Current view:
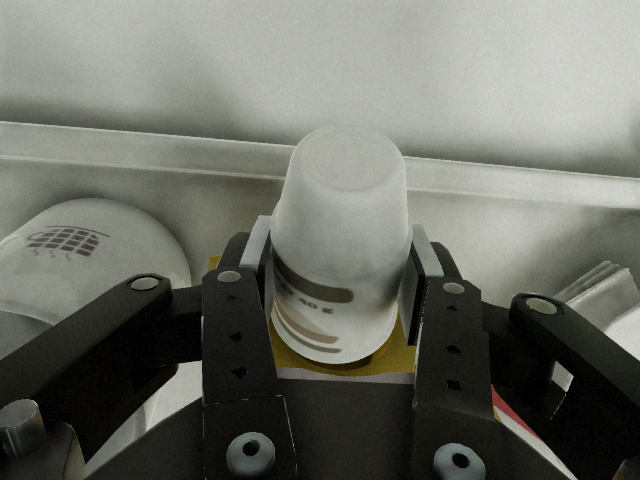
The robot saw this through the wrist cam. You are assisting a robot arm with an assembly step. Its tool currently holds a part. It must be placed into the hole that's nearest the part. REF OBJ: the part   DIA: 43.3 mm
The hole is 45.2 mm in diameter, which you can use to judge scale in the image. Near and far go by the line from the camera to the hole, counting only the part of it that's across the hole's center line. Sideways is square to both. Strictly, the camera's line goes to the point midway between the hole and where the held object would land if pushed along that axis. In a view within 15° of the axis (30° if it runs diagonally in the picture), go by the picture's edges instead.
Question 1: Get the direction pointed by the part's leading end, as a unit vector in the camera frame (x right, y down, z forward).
[-0.03, 0.60, 0.80]
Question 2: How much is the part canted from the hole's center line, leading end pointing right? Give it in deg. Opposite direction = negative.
11.1
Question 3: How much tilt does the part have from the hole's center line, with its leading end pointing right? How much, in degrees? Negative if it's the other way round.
11.1
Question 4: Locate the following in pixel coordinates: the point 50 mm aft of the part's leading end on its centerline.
(343, 210)
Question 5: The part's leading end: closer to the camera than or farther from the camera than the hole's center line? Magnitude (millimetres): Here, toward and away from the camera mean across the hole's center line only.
closer, 3 mm
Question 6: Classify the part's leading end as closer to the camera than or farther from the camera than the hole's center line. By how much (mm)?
closer, 3 mm
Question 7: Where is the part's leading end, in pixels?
(333, 305)
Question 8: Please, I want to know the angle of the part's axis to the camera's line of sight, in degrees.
29.7 degrees
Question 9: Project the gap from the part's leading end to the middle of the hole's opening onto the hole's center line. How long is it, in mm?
8 mm
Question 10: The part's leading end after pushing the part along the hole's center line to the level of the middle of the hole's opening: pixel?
(328, 314)
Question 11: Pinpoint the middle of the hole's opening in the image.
(335, 309)
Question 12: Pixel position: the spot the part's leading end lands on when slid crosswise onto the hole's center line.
(340, 299)
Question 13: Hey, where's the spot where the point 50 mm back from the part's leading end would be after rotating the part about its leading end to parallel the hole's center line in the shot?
(380, 218)
